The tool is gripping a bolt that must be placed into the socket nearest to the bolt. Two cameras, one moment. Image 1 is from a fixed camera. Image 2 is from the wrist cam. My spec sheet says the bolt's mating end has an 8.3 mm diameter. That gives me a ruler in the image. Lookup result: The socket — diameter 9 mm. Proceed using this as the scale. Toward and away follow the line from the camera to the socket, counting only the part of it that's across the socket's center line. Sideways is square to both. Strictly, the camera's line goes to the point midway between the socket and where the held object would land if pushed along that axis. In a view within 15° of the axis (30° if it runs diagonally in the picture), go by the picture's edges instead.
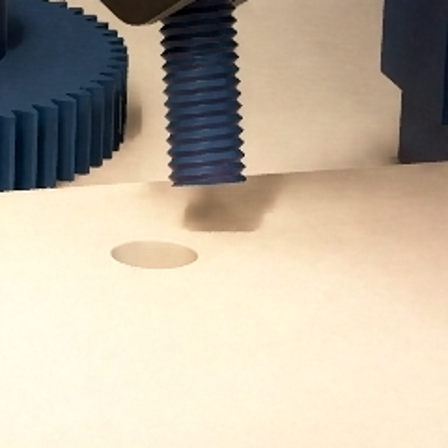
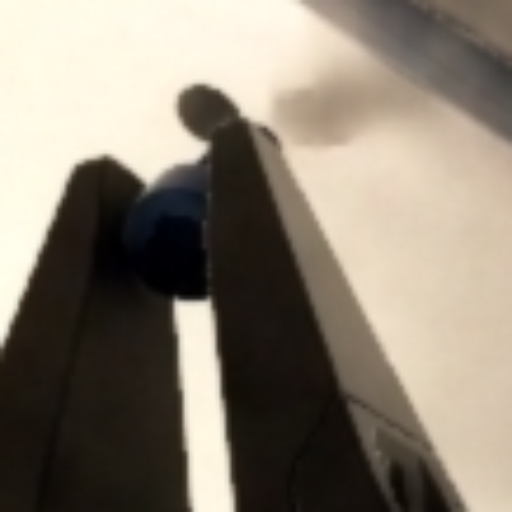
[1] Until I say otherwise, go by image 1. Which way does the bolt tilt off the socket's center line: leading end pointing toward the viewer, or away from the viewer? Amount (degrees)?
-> 17° toward
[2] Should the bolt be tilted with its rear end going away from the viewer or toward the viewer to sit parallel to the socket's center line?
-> Toward
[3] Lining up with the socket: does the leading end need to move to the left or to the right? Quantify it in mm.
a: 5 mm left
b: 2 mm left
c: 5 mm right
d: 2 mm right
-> a
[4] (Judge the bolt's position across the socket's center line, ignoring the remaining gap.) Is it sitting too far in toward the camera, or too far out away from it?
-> Too far out away from it
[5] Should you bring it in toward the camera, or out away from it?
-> In toward the camera
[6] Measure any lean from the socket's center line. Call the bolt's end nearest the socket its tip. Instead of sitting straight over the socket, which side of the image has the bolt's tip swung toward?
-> Right
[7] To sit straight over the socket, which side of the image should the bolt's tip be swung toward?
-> Left
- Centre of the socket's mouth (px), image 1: [154, 253]
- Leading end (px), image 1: [207, 183]
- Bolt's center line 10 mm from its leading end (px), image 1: [201, 88]
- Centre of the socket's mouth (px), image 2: [208, 115]
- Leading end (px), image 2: [249, 151]
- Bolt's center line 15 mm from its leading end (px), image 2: [215, 198]
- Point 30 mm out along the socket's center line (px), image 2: [95, 262]
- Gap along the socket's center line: 6 mm
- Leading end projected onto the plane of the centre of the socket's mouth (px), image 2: [267, 125]
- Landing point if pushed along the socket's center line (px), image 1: [205, 235]
